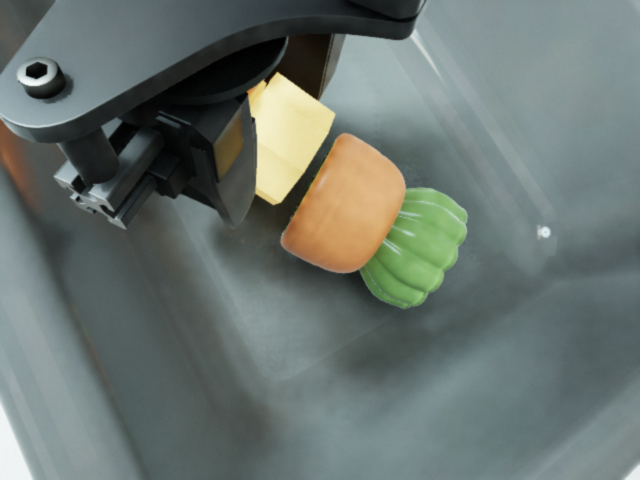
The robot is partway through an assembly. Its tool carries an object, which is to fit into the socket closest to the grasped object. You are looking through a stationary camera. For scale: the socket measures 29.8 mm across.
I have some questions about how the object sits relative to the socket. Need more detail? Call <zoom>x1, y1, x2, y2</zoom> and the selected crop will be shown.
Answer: <zoom>200, 70, 410, 280</zoom>
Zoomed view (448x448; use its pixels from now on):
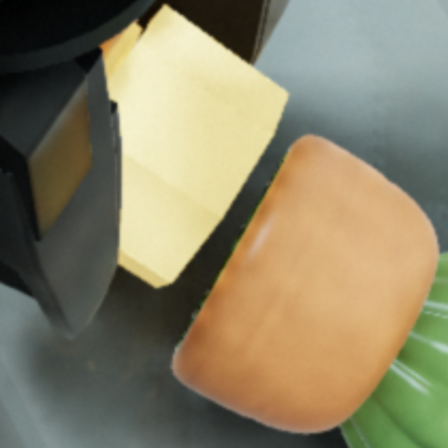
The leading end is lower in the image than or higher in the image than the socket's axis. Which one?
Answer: Higher
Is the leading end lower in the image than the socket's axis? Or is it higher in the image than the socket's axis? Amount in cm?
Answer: Higher, 0.6 cm
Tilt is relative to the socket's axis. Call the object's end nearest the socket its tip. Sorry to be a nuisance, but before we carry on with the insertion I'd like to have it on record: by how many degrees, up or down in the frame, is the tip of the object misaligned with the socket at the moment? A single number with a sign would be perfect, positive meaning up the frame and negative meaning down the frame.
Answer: -4°
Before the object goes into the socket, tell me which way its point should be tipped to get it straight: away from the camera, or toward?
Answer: Toward
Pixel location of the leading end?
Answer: (221, 194)
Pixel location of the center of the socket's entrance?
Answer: (232, 250)
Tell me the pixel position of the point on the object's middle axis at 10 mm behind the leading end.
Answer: (156, 150)
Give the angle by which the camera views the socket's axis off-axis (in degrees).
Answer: 89°
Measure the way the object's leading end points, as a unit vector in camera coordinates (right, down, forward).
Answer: [0.82, 0.52, 0.23]
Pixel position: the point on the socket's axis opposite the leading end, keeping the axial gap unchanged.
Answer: (199, 232)
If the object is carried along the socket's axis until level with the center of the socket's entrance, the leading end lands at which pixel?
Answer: (253, 212)
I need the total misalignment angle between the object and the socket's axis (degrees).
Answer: 8°
